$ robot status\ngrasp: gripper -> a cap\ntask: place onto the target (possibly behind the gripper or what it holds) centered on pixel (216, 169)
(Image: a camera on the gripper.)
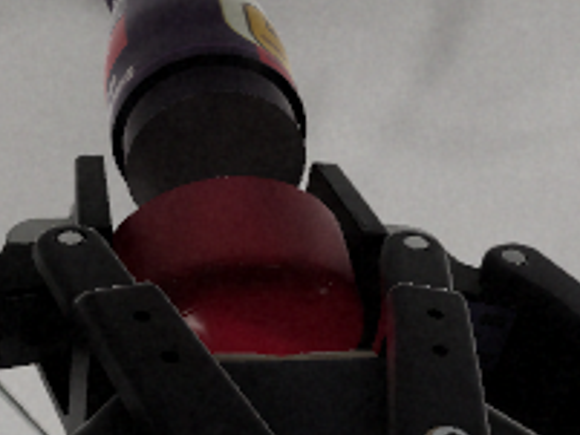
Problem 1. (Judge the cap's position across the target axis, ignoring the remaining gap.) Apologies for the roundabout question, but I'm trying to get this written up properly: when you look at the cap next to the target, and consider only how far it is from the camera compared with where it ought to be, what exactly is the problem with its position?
It's too far from the camera
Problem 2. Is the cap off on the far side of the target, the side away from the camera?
Yes
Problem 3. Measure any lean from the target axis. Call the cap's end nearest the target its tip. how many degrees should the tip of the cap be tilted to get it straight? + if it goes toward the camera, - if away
-3°
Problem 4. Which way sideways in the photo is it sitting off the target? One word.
left
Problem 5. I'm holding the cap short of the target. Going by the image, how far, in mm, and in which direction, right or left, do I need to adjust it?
3 mm, right
